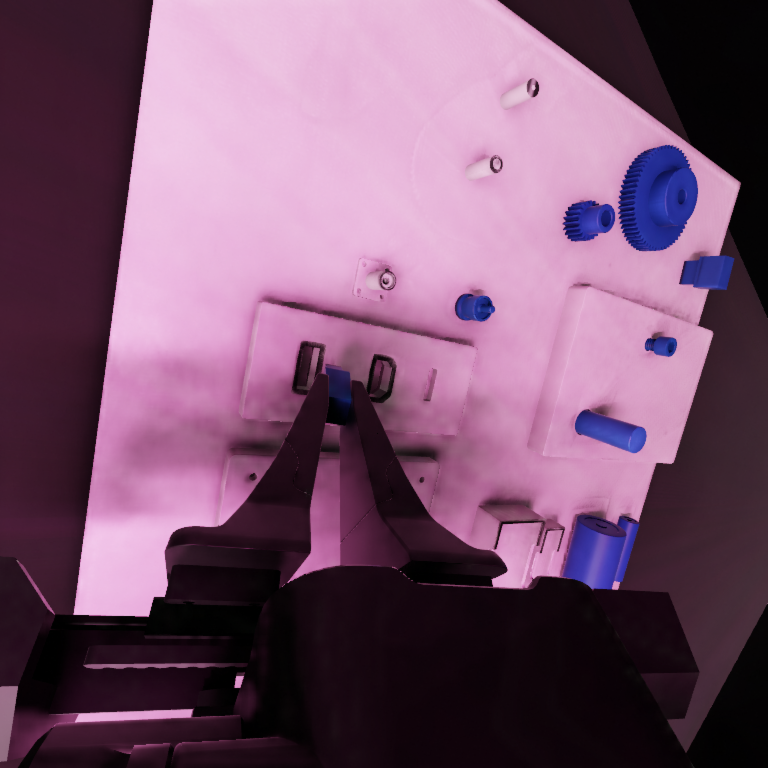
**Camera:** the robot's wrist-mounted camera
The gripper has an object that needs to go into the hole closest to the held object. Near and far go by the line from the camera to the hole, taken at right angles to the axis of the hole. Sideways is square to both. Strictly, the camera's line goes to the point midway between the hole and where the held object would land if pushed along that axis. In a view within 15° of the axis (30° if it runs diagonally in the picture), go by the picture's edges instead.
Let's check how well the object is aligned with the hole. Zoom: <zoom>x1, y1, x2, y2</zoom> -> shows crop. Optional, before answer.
<zoom>270, 330, 390, 450</zoom>
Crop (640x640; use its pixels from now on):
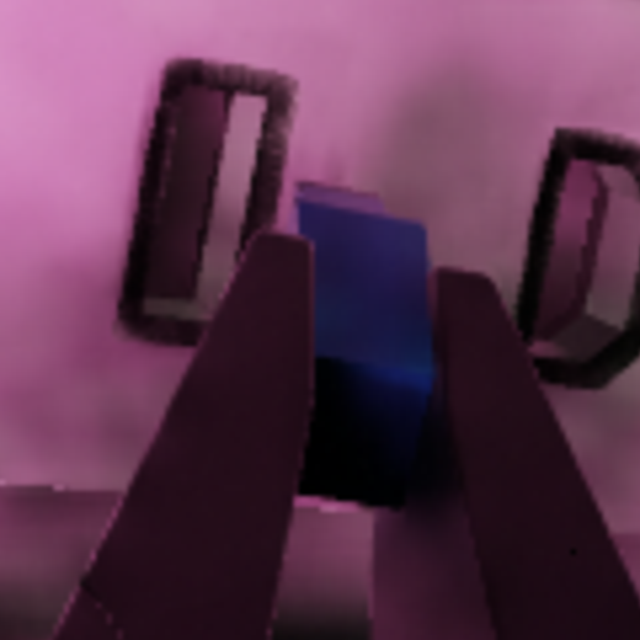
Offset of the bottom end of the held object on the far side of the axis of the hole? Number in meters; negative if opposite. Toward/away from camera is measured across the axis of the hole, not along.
0.0035
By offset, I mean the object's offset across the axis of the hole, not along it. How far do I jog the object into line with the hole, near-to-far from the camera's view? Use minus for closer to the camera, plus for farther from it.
-3.5 mm
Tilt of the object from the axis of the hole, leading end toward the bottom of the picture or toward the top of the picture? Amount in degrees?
12 deg up
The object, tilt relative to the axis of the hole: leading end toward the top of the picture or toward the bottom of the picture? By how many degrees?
12 deg up
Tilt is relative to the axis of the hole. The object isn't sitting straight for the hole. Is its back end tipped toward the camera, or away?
Toward
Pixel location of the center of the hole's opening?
(205, 206)
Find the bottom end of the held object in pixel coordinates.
(311, 301)
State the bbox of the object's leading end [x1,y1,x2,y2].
[243, 178, 380, 420]
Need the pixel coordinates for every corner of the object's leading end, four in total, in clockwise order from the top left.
(296, 178), (380, 195), (325, 420), (243, 406)
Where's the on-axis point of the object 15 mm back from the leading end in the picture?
(333, 371)
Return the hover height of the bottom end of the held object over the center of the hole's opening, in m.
0.0204
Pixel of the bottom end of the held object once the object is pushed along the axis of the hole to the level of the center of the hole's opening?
(226, 248)
